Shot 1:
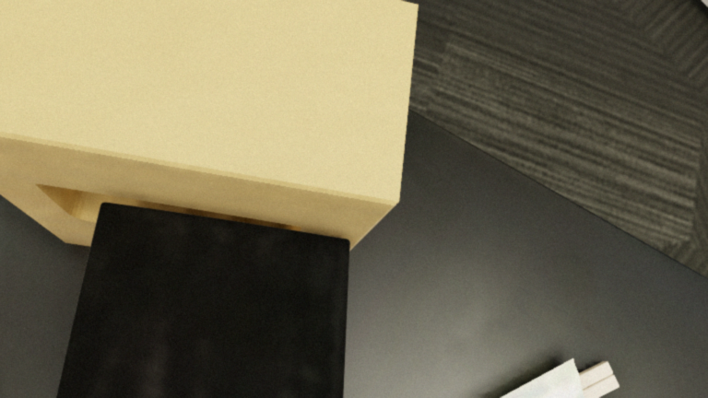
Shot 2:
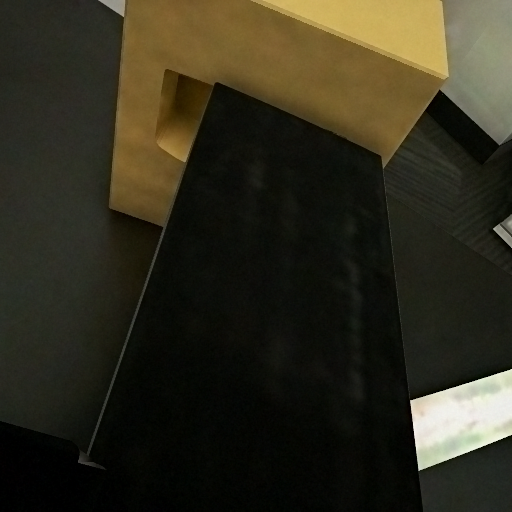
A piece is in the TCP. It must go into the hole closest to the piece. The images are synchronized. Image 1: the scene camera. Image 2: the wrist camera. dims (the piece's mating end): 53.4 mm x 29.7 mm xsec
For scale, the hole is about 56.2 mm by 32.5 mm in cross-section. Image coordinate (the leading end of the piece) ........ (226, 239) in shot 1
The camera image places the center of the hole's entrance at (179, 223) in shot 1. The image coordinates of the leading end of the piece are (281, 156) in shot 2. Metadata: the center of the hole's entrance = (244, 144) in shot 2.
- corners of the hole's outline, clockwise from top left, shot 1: (33, 182), (302, 226), (288, 254), (74, 220)
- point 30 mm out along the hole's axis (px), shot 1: (151, 351)
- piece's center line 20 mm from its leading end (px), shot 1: (214, 324)
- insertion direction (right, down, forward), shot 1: [0.12, -0.95, 0.30]
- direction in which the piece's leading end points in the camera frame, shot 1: [0.04, -0.92, 0.40]
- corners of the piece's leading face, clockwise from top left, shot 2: (216, 78), (383, 153), (333, 219), (185, 159)
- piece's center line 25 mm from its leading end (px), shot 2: (274, 209)
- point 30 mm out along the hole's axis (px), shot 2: (221, 212)
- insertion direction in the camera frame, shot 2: [0.19, -0.77, 0.61]
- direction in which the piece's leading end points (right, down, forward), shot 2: [0.11, -0.72, 0.69]
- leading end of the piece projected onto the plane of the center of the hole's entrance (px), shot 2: (282, 150)
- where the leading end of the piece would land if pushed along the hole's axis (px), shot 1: (228, 228)

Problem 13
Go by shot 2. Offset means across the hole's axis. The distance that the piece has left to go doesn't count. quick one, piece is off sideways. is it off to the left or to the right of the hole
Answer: to the right

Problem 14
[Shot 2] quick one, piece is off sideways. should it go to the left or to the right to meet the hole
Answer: to the left

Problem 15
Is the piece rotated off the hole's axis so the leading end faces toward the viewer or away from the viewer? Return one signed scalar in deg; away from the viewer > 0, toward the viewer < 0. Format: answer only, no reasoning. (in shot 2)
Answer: 6

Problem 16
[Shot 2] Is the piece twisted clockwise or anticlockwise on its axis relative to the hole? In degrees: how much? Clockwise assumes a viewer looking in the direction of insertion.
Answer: 5° clockwise

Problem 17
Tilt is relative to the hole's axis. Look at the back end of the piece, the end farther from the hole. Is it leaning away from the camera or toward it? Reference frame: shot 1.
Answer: Toward it

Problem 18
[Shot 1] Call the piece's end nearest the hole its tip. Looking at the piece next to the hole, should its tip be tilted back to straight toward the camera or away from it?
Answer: Its tip should be tilted back toward the camera.

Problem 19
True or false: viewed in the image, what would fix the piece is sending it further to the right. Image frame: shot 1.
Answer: False

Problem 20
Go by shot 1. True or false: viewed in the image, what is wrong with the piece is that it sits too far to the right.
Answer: True
